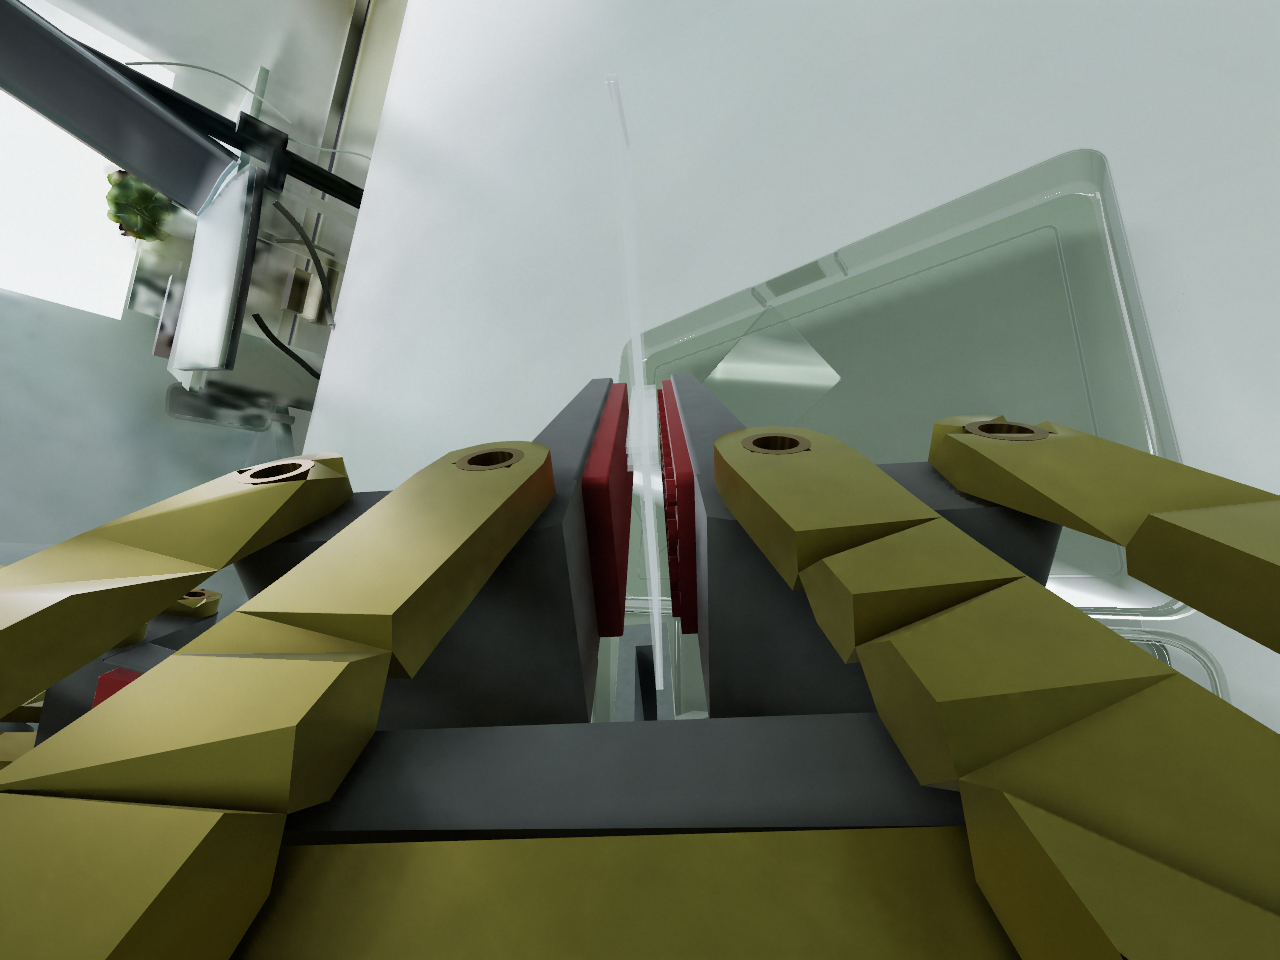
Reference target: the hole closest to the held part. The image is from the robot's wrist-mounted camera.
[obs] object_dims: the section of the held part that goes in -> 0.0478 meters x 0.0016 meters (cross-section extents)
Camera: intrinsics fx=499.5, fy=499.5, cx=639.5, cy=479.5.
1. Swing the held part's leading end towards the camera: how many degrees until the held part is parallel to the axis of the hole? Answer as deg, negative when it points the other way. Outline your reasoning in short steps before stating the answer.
If it were straight, the held part would be seen about 52° from end-on
It's seen about 51° from end-on
Its rear end leans 52 - 51 = 1° closer to the camera, so its leading end points farther from the camera
=> 1
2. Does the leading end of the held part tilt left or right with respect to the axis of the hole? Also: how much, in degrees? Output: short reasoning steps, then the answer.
Leading end at (658, 621)
50 mm back along its center line: (644, 443)
If it were straight, that would be at (641, 442)
The difference has a component of 2.9 px right
At about 4.43 px/mm, that's 2.9 / 4.43 = 0.7 mm
Its rear end leans asin(0.7 / 50) = 1° that way, so its leading end points left
=> 1 degree left
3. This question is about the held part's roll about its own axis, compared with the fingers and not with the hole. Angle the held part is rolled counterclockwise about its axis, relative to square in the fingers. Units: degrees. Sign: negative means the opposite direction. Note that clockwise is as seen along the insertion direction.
-1
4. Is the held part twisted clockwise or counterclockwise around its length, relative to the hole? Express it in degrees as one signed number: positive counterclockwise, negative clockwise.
-1
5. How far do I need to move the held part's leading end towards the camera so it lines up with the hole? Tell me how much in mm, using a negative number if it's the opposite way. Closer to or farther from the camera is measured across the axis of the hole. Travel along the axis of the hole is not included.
11.3
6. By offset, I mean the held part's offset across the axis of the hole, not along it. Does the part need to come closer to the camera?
Yes.
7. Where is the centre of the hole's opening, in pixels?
(645, 714)
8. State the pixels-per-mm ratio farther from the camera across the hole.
3.1
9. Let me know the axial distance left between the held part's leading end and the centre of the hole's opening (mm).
20.1
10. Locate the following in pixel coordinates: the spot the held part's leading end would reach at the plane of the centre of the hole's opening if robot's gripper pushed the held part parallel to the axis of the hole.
(663, 679)
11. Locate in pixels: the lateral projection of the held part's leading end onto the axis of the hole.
(638, 653)
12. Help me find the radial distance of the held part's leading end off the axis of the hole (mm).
12.7
